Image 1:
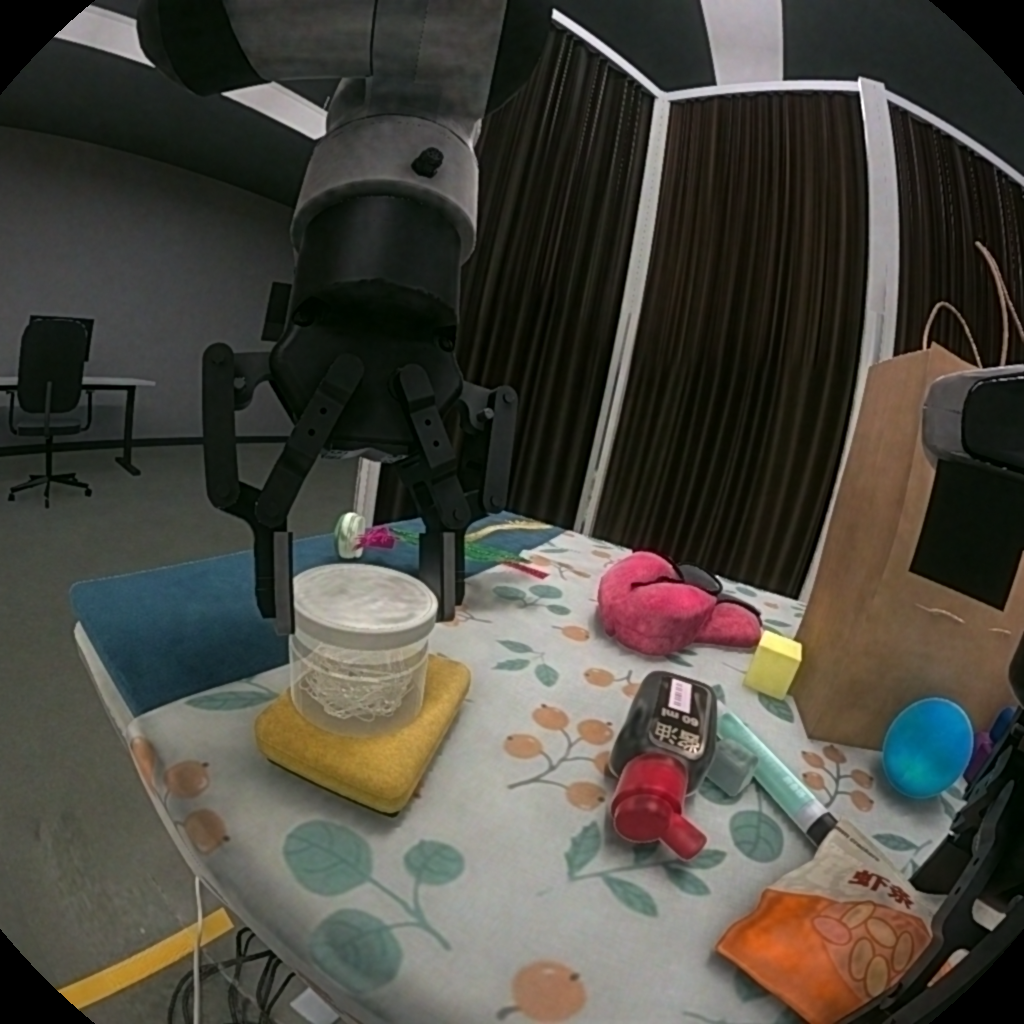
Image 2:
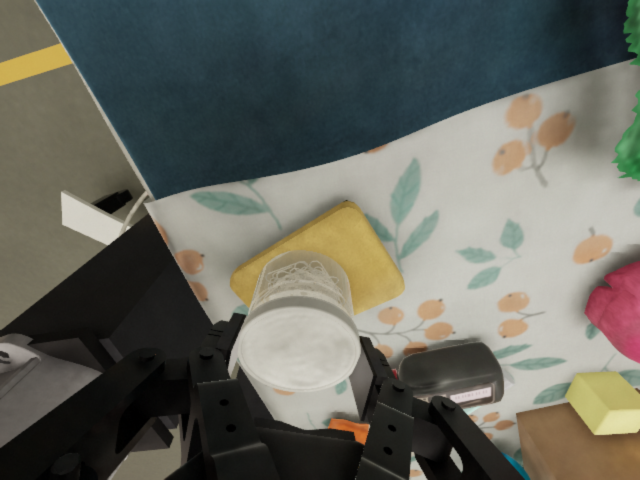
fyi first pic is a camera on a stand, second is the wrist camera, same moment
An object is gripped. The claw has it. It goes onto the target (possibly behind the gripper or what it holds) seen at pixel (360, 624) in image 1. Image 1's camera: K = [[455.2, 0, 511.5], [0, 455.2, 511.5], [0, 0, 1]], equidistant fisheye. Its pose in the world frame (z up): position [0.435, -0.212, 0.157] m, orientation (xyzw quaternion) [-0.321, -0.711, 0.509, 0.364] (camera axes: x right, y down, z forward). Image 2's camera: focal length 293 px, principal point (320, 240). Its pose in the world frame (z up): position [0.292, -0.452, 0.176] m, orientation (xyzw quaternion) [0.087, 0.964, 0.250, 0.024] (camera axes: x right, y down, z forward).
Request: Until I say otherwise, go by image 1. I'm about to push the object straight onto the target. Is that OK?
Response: Yes. It's lined up and straight, so guide it straight on.

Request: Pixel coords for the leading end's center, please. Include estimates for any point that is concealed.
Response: (361, 610)

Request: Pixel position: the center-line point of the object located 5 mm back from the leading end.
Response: (362, 599)

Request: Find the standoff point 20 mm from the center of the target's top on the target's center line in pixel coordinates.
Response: (363, 580)

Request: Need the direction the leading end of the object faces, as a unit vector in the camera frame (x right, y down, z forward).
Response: [-0.19, 0.96, 0.22]

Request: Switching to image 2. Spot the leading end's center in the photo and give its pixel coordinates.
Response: (299, 341)

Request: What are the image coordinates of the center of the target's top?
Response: (300, 332)

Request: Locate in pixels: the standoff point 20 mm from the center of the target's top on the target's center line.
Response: (297, 364)

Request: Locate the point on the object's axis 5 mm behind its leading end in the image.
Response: (299, 349)

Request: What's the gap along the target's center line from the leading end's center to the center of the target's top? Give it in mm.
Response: 6.8 mm

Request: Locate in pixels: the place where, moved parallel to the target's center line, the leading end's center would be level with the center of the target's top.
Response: (300, 331)

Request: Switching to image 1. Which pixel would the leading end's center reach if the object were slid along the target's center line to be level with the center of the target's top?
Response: (360, 624)
